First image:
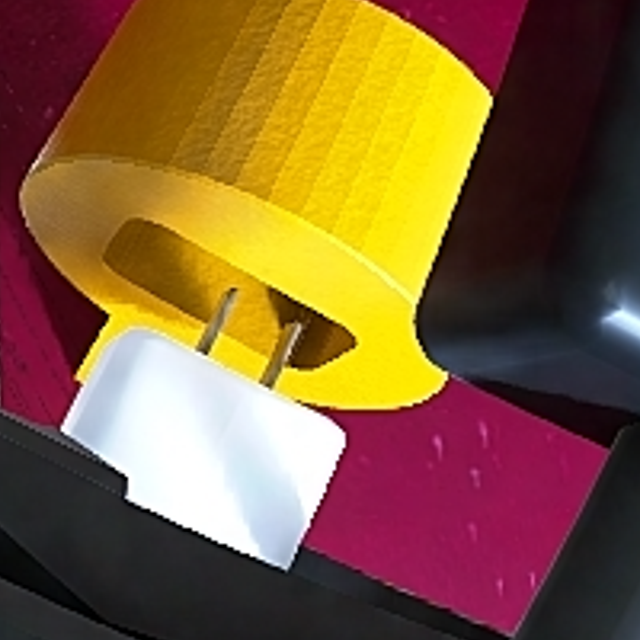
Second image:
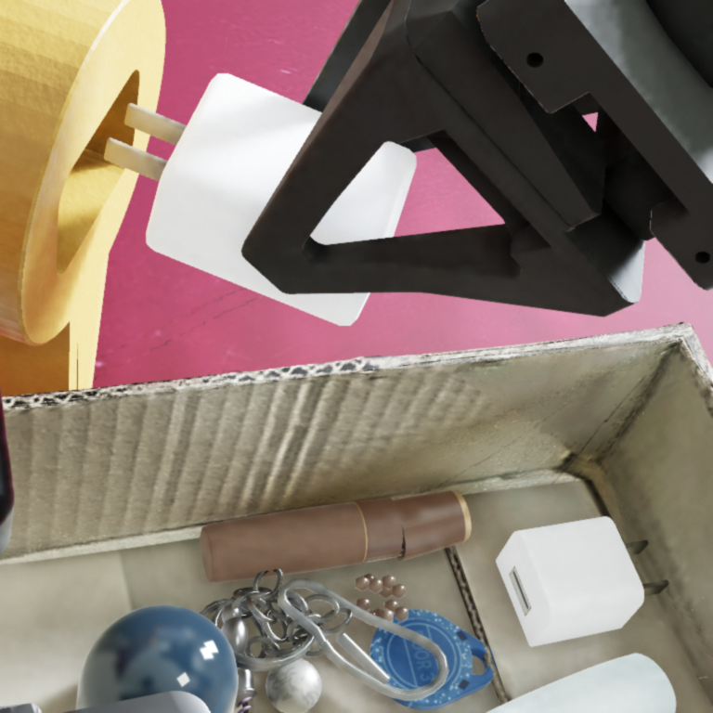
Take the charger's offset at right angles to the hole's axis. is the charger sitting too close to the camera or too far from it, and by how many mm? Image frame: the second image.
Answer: too close to the camera, 3.2 mm
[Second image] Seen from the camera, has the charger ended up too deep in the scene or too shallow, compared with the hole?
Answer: Too shallow
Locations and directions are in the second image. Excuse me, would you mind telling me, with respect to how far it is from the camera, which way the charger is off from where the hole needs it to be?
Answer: Too near the camera
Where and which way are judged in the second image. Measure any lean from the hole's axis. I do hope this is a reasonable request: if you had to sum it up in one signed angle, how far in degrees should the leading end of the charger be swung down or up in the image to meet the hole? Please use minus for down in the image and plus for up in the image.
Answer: -3°
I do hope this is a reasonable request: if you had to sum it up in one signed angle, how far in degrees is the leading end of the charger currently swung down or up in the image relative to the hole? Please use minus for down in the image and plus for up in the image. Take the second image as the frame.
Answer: +3°
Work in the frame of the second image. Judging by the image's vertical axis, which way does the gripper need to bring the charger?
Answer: Down
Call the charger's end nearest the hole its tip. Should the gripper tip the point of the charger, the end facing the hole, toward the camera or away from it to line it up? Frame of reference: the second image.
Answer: Away from it
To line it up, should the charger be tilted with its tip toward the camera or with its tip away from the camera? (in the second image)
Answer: Tilt it 4° with its tip away from the camera.
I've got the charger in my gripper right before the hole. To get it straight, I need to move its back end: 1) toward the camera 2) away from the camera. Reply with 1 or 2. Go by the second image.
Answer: 1
